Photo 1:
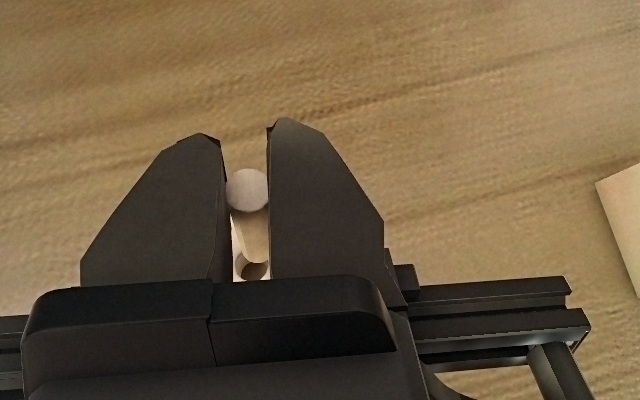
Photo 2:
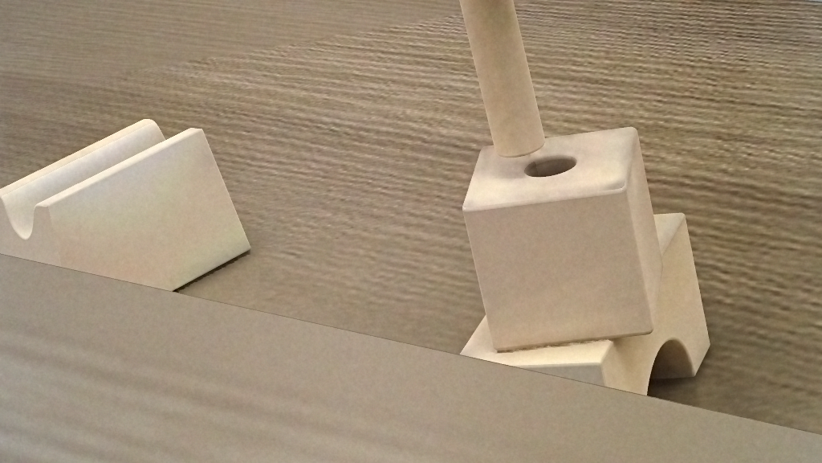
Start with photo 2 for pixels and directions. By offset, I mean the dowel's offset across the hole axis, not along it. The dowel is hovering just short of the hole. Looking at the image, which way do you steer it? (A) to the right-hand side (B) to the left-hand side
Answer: A
